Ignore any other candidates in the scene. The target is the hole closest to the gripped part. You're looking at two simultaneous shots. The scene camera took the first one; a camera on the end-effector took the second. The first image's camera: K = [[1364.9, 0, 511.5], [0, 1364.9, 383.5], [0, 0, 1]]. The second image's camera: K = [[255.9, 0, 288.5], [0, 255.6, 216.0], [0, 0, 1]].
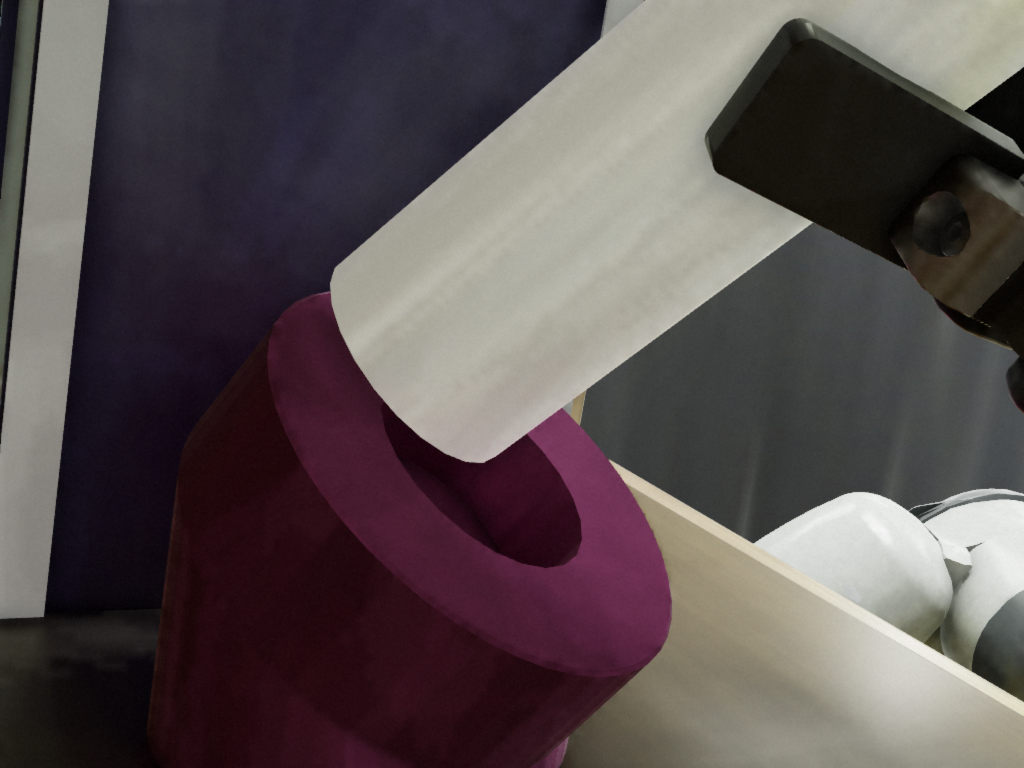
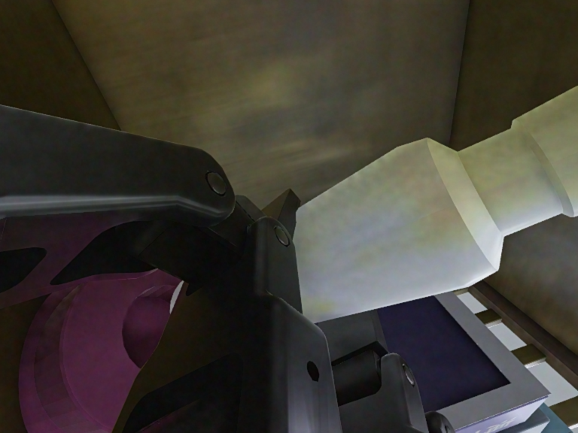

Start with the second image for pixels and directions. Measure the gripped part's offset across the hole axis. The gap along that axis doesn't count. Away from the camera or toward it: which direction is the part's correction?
Toward the camera.

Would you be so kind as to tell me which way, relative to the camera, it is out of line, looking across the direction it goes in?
Away from the camera

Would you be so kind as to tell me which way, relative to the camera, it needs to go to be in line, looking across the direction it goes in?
Toward the camera

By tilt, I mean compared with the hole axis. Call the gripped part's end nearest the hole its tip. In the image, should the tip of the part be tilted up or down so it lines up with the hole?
down

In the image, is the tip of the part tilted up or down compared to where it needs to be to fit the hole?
up

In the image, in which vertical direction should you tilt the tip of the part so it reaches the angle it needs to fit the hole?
Down

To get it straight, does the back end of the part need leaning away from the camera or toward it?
Away from the camera
